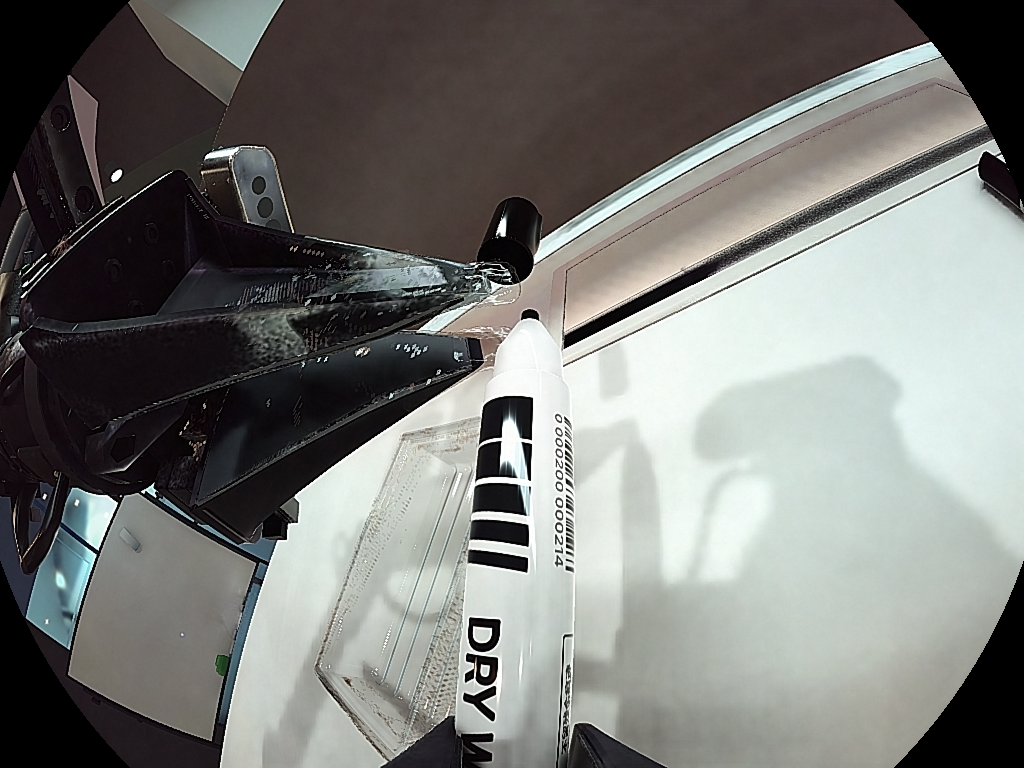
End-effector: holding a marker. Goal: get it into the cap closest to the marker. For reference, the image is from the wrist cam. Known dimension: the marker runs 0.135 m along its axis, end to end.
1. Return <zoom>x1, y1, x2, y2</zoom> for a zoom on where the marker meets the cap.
<zoom>410, 210, 670, 470</zoom>
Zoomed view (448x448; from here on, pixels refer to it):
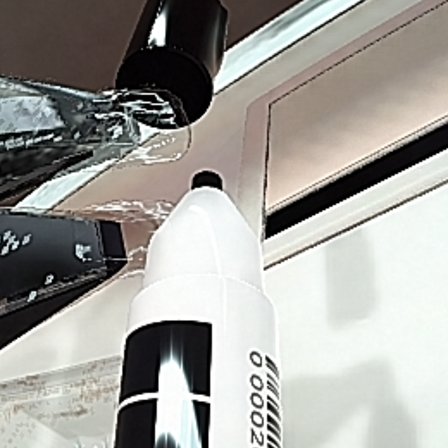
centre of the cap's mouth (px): (163, 89)
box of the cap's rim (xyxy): [120, 50, 208, 126]
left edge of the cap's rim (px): (120, 82)
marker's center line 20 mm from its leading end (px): (203, 296)
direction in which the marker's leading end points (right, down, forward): [0.05, -0.80, 0.60]
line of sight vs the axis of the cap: 30.4 degrees
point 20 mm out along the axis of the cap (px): (144, 165)
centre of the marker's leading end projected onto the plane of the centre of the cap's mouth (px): (216, 94)
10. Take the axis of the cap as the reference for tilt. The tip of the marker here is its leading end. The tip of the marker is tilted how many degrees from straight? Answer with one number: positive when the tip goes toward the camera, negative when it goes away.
+4.5°
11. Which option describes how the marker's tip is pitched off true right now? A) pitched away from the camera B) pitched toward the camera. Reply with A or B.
B
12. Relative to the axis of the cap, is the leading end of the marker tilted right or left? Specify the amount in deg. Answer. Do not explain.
3.9 degrees left
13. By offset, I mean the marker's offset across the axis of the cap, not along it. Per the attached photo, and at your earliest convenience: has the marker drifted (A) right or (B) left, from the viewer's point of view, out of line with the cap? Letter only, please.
A
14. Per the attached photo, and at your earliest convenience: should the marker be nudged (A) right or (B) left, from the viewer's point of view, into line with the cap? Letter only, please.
B
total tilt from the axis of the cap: 6.0 degrees
